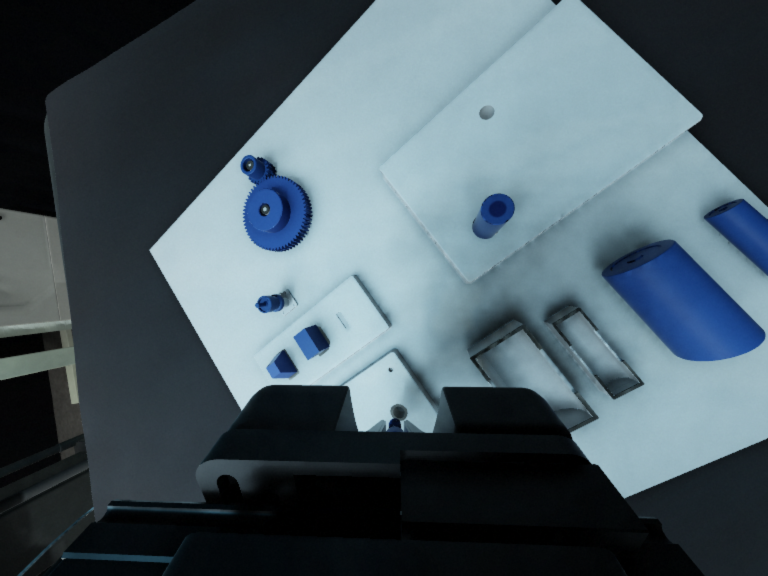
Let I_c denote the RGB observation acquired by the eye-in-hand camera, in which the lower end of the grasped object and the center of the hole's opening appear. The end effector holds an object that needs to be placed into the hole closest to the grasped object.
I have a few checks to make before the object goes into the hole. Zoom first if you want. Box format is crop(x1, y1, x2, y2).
crop(360, 380, 460, 480)
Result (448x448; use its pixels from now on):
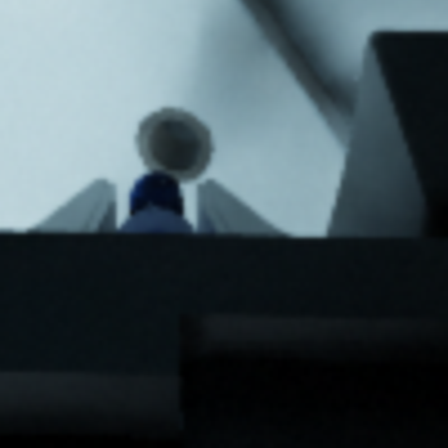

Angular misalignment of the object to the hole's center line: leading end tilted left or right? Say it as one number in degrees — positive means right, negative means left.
-7

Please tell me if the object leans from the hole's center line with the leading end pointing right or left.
left

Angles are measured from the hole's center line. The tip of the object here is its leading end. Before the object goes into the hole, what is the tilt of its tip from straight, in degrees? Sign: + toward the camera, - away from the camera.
-14°

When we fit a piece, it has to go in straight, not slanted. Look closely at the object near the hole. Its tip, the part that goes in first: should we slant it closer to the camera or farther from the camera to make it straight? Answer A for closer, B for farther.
A

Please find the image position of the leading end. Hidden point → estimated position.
(156, 199)

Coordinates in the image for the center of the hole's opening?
(174, 145)

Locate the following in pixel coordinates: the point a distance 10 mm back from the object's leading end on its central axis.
(155, 226)

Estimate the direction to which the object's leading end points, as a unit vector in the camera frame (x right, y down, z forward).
[0.05, 0.17, 0.98]

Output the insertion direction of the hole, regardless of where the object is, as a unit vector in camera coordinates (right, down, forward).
[0.25, -0.02, 0.97]

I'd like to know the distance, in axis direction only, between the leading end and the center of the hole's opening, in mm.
15.1 mm

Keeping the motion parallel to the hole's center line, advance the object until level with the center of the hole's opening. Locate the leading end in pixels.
(174, 147)

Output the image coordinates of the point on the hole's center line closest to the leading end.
(155, 197)

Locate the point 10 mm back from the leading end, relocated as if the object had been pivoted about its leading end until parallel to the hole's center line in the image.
(142, 238)
